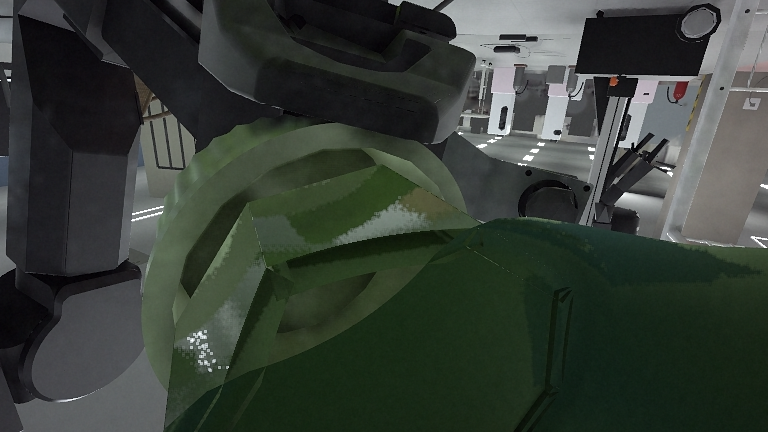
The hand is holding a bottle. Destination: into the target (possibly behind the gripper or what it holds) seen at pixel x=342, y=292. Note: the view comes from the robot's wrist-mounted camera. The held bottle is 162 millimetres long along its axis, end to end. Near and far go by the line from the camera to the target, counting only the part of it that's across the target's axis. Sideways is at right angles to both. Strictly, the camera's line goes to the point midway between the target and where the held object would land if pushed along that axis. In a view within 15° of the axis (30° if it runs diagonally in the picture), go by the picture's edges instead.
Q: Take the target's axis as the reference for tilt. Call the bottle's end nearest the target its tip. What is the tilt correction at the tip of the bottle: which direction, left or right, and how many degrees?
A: Left, 5°
